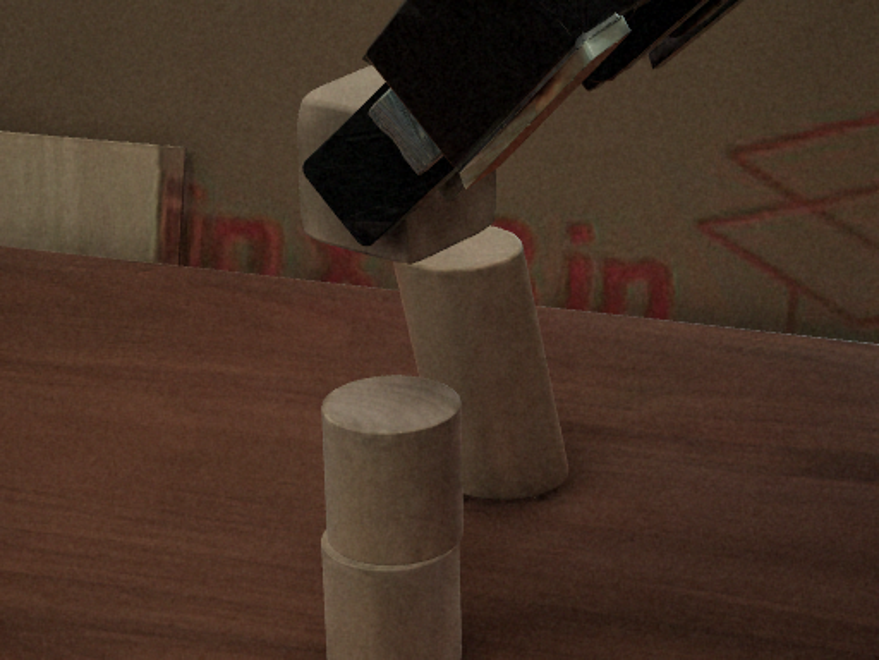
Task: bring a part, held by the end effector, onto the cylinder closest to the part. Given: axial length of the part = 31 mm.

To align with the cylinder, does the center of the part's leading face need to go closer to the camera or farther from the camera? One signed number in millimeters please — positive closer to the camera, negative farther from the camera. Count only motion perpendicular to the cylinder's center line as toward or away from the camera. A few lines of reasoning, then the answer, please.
Leading end at x=398, y=232, cylinder at x=391, y=403
Gap along the axis ≈ 34.1 mm
Pushed straight on, it lands at x=403, y=385
Its miss has a component of 17.7 px farther from the camera
Scale that way ≈ 2.02 px/mm
Offset = 17.7 / 2.02 = 8.8 mm
Answer: 8.8

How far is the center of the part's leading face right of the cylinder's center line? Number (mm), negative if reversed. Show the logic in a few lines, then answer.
Leading end at x=398, y=232, cylinder at x=391, y=403
Gap along the axis ≈ 34.1 mm
Pushed straight on, it lands at x=403, y=385
Its miss has a component of 13.2 px right
Scale that way ≈ 4.83 px/mm
Offset = 13.2 / 4.83 = 2.7 mm
Answer: 2.7

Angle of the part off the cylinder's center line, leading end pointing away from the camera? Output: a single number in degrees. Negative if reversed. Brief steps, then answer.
If it were straight, the part would be seen about 69° from end-on
It's seen about 70° from end-on
Its rear end leans 70 - 69 = 1° farther from the camera, so its leading end points closer to the camera
Answer: -1

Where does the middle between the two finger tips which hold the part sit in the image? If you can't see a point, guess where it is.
x=383, y=178

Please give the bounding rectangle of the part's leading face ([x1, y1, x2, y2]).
[297, 198, 497, 267]

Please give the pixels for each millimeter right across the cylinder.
4.9

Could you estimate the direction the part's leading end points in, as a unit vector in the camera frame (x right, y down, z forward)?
[0.03, 0.92, 0.38]
